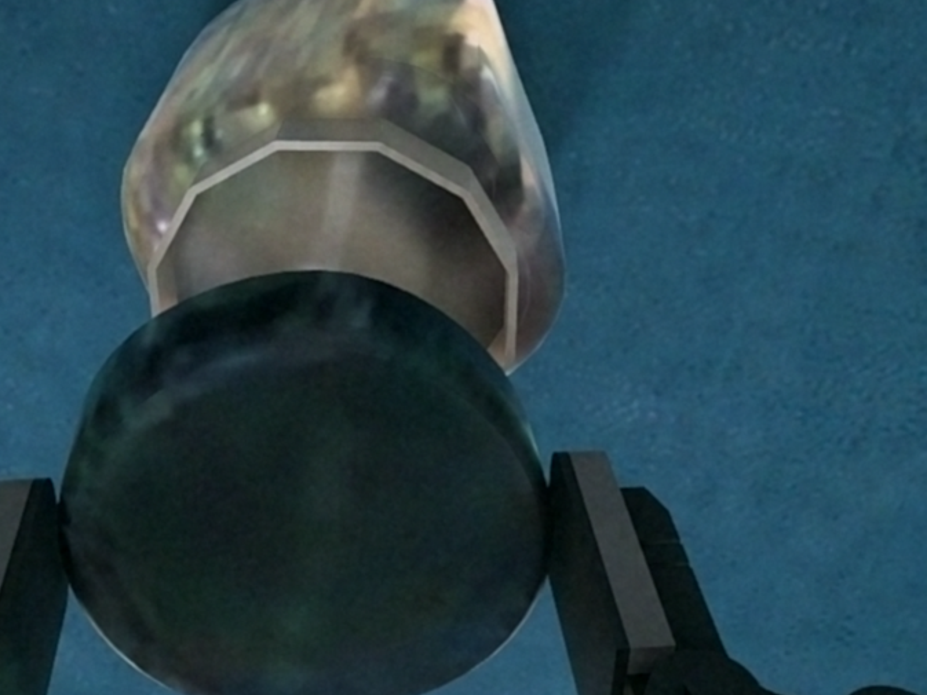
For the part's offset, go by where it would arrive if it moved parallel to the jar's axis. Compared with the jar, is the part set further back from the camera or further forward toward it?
Further back
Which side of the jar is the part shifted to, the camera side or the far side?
The far side, 8.7 mm.
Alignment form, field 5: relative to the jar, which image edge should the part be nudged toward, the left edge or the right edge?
Left edge
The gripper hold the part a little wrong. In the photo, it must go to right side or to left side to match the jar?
Left side
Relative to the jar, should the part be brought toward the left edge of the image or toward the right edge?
It should be brought toward the left edge.
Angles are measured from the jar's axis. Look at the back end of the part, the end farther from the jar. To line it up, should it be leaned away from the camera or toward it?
Toward it
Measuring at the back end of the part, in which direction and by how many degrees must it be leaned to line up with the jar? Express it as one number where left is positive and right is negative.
+8°
